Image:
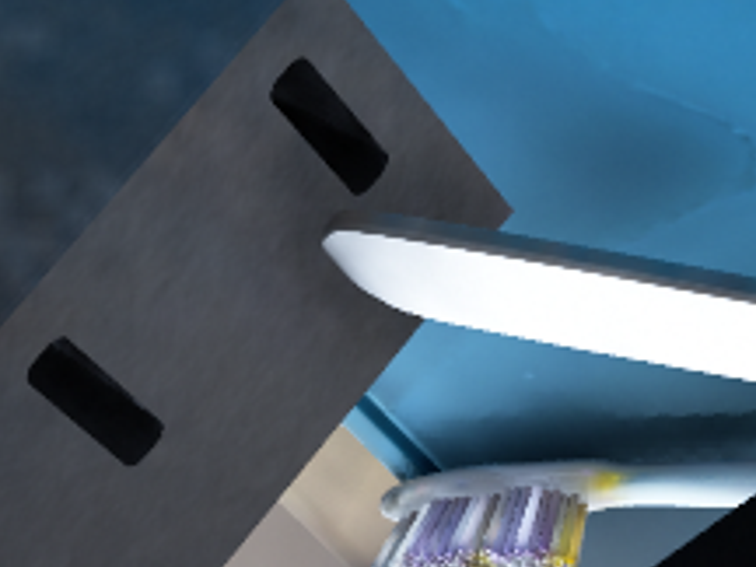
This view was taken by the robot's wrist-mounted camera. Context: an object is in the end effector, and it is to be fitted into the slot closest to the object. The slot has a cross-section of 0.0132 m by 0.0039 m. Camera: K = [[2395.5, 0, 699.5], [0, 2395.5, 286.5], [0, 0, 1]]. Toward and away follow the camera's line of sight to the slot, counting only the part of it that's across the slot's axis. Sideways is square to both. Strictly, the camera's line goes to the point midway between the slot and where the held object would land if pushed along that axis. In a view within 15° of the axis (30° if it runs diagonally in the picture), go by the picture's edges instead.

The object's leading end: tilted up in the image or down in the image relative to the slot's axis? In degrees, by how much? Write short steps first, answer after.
Leading end at (337, 253)
30 mm back along its center line: (669, 314)
If it were straight, that would be at (625, 420)
The difference has a component of 114.2 px up in the image
At about 15.81 px/mm, that's 114.2 / 15.81 = 7.2 mm
Its tail end leans asin(7.2 / 30) = 14° that way, so its leading end points down in the image
So: Down, 14°
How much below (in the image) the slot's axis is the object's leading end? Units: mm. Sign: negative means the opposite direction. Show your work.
Leading end at (337, 253), slot at (331, 128)
Gap along the axis ≈ 3.5 mm
Pushed straight in, it lands at (307, 236)
Its miss has a component of 106.3 px down in the image
Scale that way ≈ 14.03 px/mm
Offset = 106.3 / 14.03 = 7.6 mm
So: +7.6
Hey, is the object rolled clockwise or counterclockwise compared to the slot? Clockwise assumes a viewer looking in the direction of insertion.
Clockwise
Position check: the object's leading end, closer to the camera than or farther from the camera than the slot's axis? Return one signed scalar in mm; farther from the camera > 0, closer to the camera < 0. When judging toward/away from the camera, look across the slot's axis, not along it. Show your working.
Leading end at (337, 253), slot at (331, 128)
Gap along the axis ≈ 3.5 mm
Pushed straight in, it lands at (307, 236)
Its miss has a component of 32.6 px farther from the camera
Scale that way ≈ 10.42 px/mm
Offset = 32.6 / 10.42 = 3.1 mm
So: +3.1
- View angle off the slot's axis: 42°
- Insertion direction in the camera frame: [-0.70, -0.36, 0.62]
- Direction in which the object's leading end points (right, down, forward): [-0.79, -0.14, 0.59]
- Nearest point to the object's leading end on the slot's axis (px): (361, 144)
